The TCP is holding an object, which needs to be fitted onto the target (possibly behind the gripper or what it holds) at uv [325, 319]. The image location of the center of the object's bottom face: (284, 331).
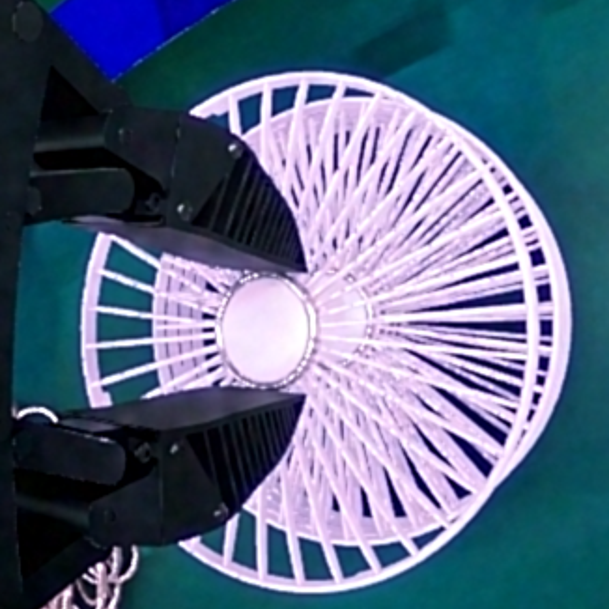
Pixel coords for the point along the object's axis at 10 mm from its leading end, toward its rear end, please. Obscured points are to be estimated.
(266, 330)

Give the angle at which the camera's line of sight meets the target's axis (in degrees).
25 deg

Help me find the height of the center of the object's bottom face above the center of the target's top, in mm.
22.9 mm

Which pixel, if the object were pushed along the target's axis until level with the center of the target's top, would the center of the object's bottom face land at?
(320, 331)

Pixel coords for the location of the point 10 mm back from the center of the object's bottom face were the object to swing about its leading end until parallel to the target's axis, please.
(266, 330)

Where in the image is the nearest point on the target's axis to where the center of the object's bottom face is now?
(290, 317)

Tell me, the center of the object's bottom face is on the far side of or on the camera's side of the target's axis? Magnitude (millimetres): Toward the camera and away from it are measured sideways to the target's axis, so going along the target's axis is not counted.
Far side, 1.7 mm

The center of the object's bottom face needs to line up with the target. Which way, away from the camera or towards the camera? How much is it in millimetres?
Towards, 1.7 mm

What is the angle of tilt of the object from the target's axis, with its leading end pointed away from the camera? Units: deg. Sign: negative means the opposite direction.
0
